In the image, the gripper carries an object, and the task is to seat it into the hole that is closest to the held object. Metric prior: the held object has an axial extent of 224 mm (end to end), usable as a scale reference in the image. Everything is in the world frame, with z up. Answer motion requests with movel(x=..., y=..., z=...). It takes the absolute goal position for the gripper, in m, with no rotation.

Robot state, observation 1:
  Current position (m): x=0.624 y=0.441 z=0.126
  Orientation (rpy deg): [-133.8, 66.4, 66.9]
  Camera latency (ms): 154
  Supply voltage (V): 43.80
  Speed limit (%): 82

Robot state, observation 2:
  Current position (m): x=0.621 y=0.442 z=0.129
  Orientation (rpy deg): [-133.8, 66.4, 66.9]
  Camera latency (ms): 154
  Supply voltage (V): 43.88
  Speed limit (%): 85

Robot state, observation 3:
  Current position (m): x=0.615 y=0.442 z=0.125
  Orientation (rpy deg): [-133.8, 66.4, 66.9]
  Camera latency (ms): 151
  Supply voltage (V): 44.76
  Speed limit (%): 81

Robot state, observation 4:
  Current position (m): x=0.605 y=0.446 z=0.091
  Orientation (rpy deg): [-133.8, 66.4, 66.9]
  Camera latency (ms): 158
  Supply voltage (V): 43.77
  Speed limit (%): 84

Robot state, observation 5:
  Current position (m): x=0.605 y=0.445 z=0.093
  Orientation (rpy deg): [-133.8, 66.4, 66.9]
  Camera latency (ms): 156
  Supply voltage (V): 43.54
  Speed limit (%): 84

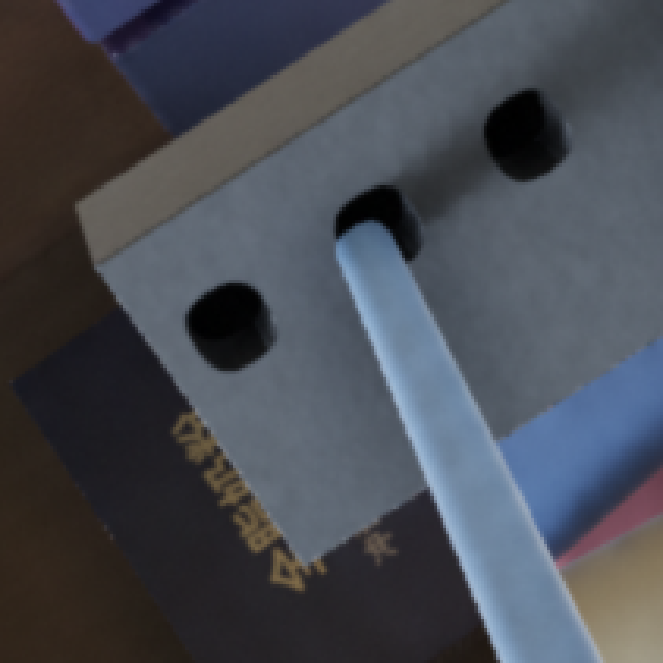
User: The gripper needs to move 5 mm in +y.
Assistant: movel(x=0.605, y=0.450, z=0.093)
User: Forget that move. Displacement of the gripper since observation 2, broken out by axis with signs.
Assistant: x=-0.016 y=0.003 z=-0.036
